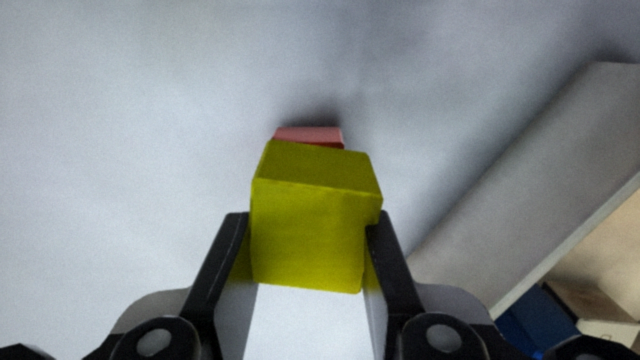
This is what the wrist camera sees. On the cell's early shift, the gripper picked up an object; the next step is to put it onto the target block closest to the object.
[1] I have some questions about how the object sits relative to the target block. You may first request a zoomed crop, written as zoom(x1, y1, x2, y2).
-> zoom(200, 30, 430, 260)
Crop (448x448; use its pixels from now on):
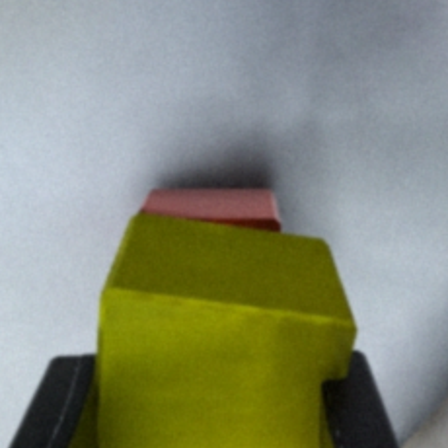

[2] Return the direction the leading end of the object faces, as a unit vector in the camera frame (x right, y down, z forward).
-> [0.00, -0.43, 0.90]

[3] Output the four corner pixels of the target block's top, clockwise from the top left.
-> (129, 219), (281, 218), (278, 356), (136, 356)

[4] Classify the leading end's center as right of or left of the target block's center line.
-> right

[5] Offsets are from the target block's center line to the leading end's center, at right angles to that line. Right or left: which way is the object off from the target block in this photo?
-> It's off to the right.

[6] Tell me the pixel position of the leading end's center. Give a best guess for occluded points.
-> (218, 311)

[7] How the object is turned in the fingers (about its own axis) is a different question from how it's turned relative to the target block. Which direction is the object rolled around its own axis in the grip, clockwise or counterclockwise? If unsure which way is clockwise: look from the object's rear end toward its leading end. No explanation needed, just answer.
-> clockwise

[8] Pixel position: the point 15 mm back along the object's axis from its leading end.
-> (216, 360)

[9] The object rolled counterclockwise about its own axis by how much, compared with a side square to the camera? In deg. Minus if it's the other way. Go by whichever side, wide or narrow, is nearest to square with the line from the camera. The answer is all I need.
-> -6

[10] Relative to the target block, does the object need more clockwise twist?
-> No.

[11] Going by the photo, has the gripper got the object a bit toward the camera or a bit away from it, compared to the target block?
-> A bit toward the camera, 7.5 mm.

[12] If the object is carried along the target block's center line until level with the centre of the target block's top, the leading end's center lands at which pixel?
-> (222, 256)

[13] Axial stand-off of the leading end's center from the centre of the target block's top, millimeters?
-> 29.1 mm

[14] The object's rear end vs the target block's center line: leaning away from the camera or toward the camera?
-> away

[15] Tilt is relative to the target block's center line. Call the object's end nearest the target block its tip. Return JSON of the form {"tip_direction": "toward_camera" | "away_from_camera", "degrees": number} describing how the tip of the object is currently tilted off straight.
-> {"tip_direction": "toward_camera", "degrees": 5}

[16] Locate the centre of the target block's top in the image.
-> (206, 290)
